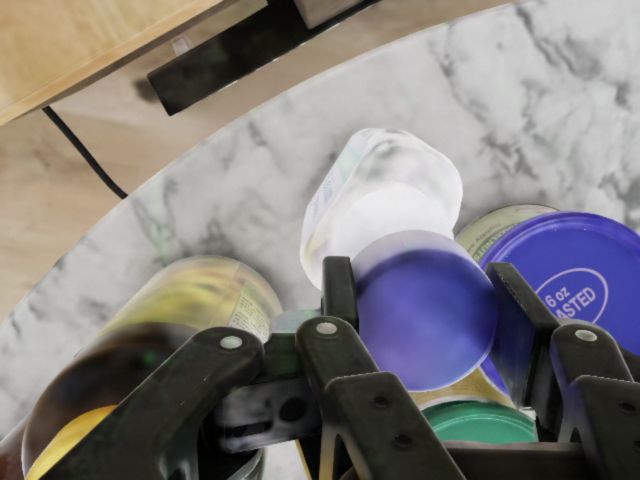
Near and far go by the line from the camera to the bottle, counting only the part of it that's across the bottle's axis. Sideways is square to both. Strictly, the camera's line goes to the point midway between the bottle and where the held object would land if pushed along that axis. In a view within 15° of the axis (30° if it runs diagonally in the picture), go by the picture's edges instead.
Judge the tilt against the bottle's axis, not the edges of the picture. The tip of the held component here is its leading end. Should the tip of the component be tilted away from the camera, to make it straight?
Yes

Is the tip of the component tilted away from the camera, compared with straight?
No

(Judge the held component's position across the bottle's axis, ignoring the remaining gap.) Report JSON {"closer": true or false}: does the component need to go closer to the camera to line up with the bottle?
{"closer": true}

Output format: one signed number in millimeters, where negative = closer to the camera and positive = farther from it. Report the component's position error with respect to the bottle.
10

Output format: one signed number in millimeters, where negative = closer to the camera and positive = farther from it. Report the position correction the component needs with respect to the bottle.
-10
